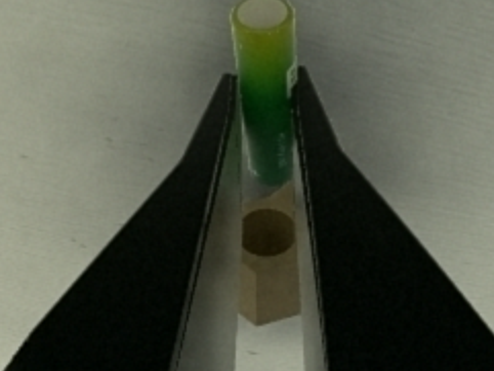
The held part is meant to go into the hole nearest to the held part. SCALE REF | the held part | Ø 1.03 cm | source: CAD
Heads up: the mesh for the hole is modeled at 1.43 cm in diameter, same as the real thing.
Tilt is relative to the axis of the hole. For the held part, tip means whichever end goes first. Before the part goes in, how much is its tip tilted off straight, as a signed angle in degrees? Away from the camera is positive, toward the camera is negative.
+9°
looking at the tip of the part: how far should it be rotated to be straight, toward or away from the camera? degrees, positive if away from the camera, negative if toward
-9°
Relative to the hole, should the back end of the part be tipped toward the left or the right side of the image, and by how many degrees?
Toward the right side, 3 degrees
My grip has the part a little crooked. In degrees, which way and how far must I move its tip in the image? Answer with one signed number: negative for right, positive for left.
3°
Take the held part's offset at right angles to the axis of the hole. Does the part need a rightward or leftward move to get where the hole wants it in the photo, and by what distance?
Leftward, 1.4 mm
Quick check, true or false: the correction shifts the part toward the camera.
True
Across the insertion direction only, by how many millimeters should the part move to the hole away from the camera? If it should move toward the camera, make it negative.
-1.7 mm
